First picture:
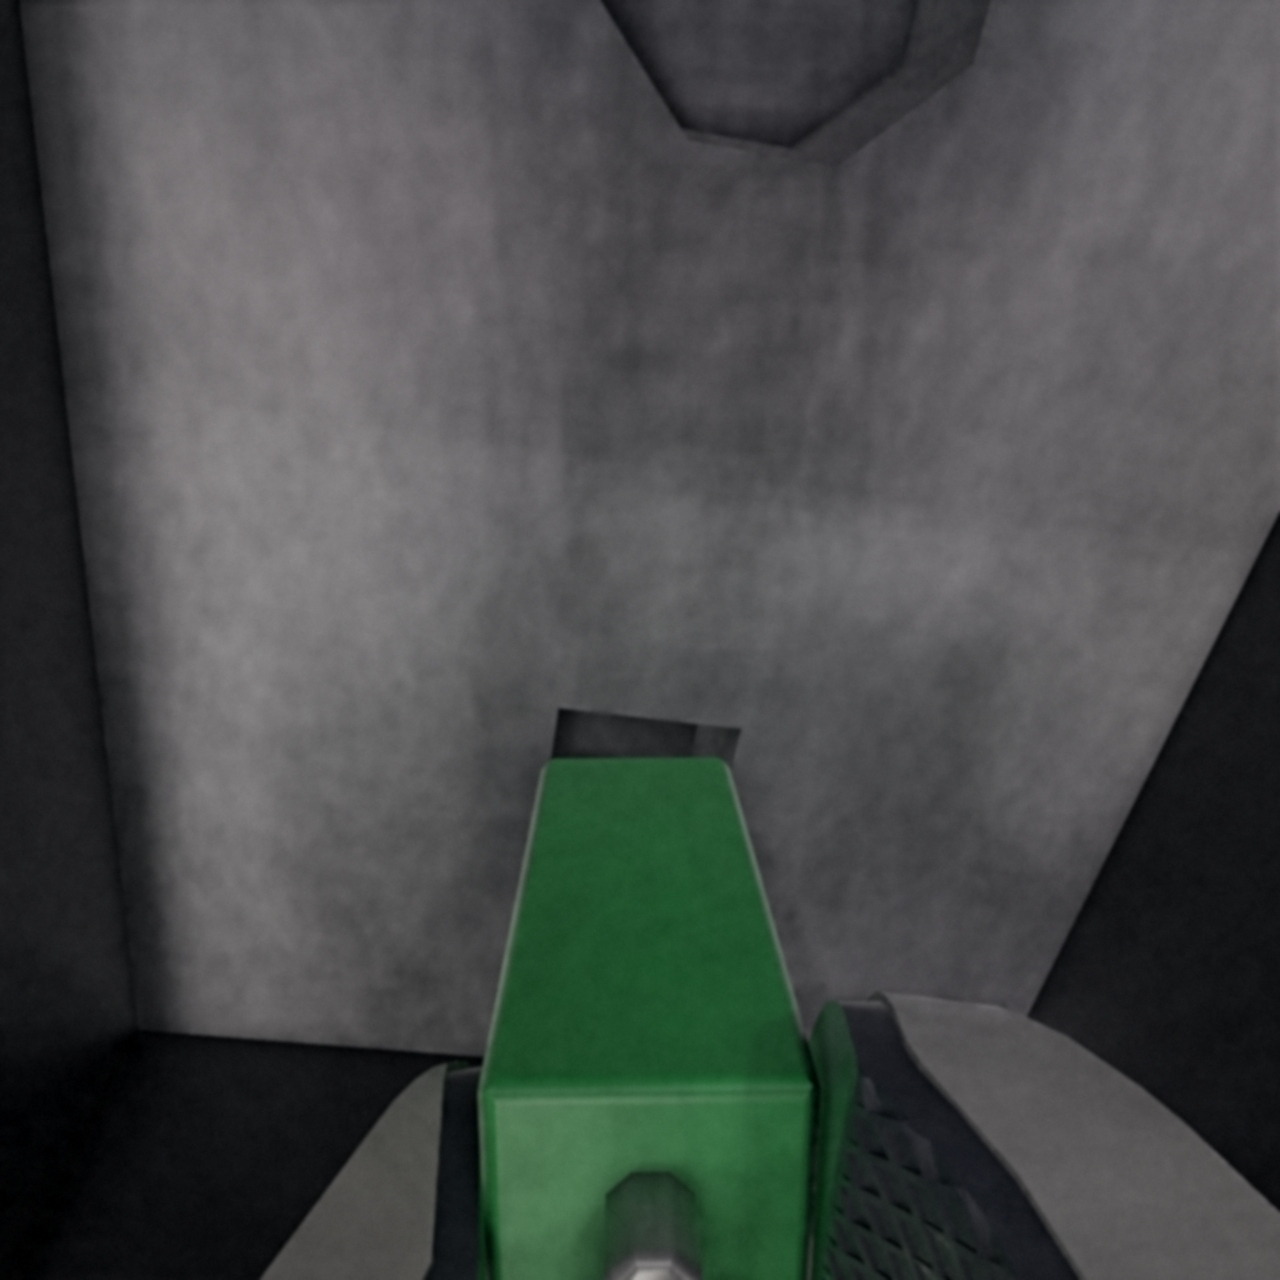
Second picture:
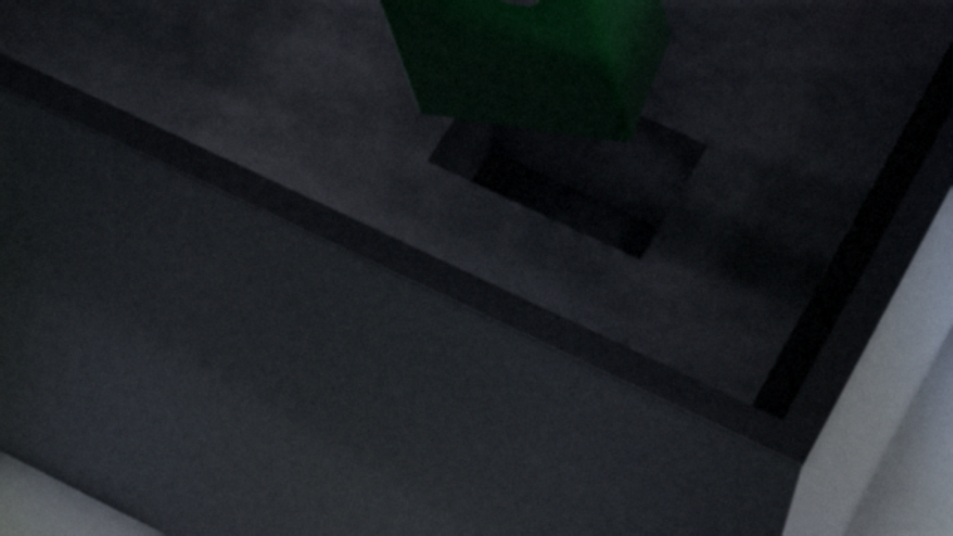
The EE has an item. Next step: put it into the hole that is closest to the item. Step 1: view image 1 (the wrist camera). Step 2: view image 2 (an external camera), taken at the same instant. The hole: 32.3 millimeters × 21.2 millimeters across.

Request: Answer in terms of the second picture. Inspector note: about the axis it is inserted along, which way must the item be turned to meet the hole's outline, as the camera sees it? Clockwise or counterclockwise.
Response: clockwise

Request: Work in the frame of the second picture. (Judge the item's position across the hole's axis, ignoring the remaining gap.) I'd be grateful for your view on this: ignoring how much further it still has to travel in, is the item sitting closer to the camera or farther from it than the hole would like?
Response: farther

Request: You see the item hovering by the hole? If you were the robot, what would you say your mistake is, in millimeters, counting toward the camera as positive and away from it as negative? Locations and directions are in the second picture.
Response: -1.4 mm

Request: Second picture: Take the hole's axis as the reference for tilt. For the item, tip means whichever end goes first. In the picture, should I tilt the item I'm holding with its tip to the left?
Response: Yes

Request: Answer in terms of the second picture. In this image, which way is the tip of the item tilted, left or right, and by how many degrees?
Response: Right, 14.8 degrees

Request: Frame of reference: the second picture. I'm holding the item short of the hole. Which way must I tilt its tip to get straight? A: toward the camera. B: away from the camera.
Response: B

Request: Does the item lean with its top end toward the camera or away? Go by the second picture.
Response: away

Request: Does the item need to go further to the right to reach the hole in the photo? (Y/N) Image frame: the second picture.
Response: Y
